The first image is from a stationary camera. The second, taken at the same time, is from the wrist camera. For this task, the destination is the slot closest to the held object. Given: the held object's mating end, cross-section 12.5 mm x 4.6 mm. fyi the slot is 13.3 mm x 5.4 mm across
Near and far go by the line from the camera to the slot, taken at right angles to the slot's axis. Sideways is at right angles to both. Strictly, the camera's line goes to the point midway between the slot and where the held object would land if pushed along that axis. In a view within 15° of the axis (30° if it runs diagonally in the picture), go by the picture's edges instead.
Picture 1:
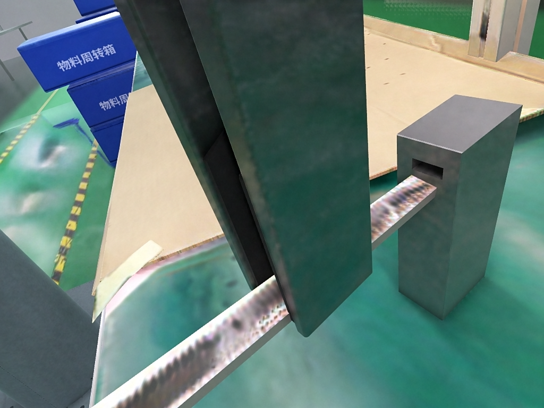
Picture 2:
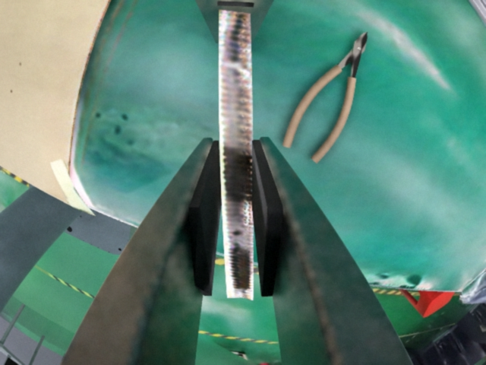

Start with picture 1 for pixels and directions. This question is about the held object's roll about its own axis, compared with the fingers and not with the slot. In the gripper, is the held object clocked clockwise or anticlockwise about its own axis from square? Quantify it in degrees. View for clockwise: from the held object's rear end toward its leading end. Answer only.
6° clockwise

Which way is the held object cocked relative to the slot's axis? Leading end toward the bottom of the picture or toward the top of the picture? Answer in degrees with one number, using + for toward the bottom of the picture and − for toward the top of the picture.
1

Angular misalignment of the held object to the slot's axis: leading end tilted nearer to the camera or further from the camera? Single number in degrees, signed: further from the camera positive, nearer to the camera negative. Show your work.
If it were straight, the held object would be seen about 48° from end-on
It's seen about 41° from end-on
Its rear end leans 48 - 41 = 7° nearer to the camera, so its leading end points further from the camera
=> 7

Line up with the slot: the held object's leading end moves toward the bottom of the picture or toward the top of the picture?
Up

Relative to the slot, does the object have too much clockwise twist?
Yes.

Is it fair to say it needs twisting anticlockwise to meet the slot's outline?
Yes

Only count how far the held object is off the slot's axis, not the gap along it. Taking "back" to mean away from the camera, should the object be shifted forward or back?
forward

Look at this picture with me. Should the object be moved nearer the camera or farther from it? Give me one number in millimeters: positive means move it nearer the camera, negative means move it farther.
+6.2 mm
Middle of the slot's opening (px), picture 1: [426, 168]
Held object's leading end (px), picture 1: [424, 184]
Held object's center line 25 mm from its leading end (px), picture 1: [386, 213]
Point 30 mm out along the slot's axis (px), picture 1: [375, 208]
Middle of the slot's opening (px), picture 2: [235, 3]
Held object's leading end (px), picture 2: [234, 11]
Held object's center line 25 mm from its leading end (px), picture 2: [234, 70]
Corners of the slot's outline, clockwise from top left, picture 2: [216, 0], [254, 2], [253, 7], [217, 5]
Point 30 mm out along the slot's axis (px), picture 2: [230, 80]
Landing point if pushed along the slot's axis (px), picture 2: [234, 9]
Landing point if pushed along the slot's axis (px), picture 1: [425, 183]
